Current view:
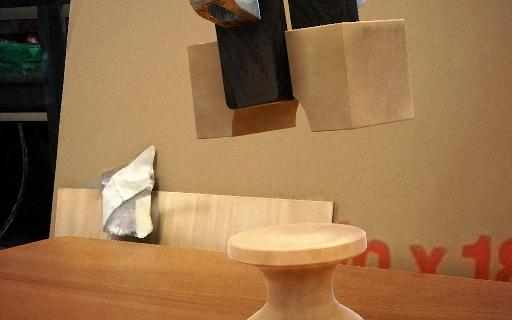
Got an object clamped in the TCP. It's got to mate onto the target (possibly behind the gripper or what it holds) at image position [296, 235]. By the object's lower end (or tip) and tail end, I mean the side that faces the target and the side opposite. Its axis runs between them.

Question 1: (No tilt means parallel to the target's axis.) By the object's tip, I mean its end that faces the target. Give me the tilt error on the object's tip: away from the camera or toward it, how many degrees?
Toward the camera, 3°

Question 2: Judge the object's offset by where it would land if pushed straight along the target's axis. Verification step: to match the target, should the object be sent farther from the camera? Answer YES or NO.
NO

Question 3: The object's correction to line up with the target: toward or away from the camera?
Toward

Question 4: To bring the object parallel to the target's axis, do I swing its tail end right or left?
right

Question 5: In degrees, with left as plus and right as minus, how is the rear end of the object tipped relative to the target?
+2°
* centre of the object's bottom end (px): (302, 129)
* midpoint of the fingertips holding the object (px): (298, 101)
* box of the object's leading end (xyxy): [196, 118, 415, 139]
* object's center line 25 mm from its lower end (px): (293, 45)
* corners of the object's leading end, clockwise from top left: (196, 139), (260, 129), (415, 118), (352, 129)
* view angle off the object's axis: 87°
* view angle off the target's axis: 79°
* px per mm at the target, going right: 3.4
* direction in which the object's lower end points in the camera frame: [0.11, 0.99, 0.07]

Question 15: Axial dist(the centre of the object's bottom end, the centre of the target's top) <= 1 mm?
no
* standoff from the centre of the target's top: 0.0303 m
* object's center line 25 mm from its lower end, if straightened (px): (297, 44)
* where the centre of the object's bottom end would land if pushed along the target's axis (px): (308, 230)
